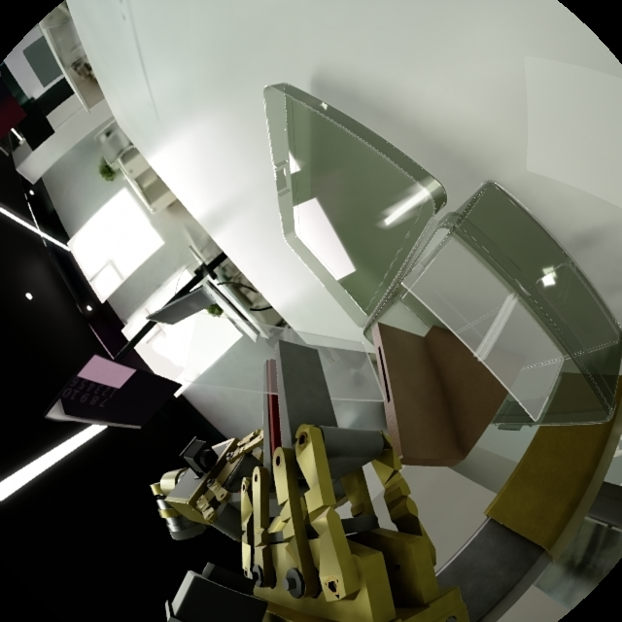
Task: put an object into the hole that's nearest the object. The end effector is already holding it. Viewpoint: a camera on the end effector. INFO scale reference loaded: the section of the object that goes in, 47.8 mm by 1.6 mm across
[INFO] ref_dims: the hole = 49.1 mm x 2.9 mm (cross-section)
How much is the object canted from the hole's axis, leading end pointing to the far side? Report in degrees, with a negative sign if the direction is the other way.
12

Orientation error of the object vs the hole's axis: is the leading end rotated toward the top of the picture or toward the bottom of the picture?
Up

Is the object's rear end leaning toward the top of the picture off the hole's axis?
No
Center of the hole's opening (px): (383, 371)
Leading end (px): (373, 369)
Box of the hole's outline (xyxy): [378, 345, 390, 403]
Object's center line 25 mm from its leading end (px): (339, 365)
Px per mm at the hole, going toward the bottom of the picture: 1.5
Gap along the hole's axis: 9 mm
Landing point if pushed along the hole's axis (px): (385, 372)
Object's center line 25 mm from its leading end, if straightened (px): (337, 360)
